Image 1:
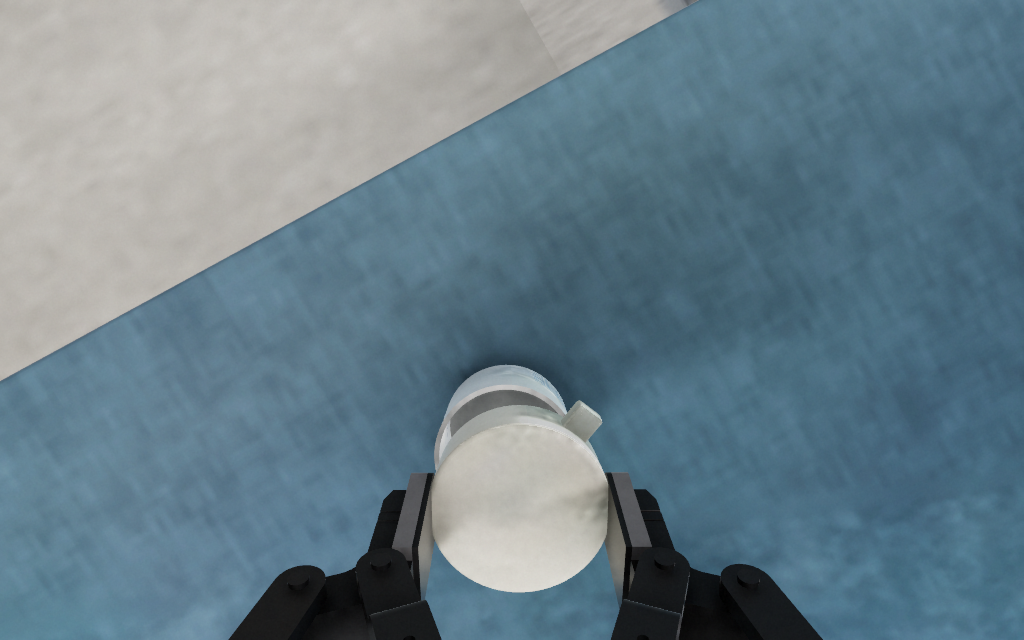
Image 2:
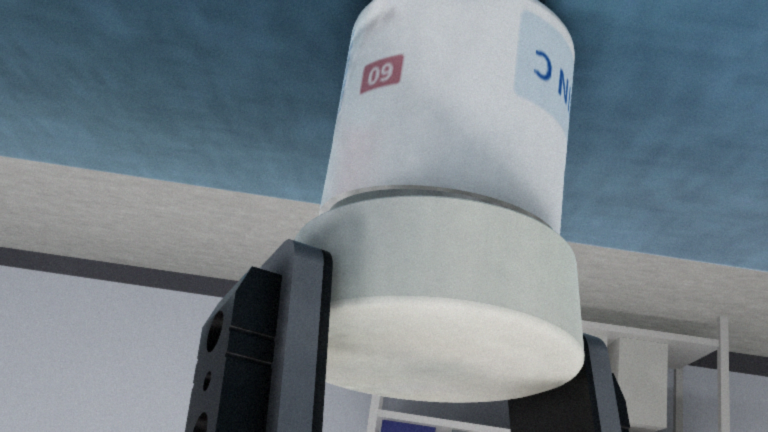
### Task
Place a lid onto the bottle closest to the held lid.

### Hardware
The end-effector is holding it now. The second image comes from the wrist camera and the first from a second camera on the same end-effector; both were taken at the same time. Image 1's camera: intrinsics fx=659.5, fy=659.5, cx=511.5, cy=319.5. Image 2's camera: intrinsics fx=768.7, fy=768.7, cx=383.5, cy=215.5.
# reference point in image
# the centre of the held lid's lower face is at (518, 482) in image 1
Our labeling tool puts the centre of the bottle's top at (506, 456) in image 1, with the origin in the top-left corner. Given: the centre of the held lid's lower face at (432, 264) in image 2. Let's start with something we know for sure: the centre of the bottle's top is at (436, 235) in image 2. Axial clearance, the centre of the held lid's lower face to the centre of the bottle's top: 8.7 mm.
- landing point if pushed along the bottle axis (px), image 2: (437, 222)
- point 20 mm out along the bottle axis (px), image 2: (424, 332)
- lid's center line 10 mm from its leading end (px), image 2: (429, 314)
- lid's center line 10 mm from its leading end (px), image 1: (519, 497)
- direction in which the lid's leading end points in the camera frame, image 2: [0.08, -0.88, 0.47]

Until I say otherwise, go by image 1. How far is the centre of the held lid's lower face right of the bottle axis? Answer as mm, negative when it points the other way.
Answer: +3.9

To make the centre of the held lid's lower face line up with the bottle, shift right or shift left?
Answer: left

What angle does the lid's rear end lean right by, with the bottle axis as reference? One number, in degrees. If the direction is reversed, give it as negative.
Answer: 0
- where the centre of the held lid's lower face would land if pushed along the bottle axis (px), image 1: (518, 474)

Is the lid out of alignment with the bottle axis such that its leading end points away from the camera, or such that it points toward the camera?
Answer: toward

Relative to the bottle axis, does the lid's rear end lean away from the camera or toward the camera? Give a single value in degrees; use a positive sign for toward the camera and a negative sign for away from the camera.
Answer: -8

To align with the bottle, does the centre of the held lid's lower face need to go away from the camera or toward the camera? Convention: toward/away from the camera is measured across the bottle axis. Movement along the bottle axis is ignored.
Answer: toward
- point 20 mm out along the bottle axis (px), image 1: (506, 474)
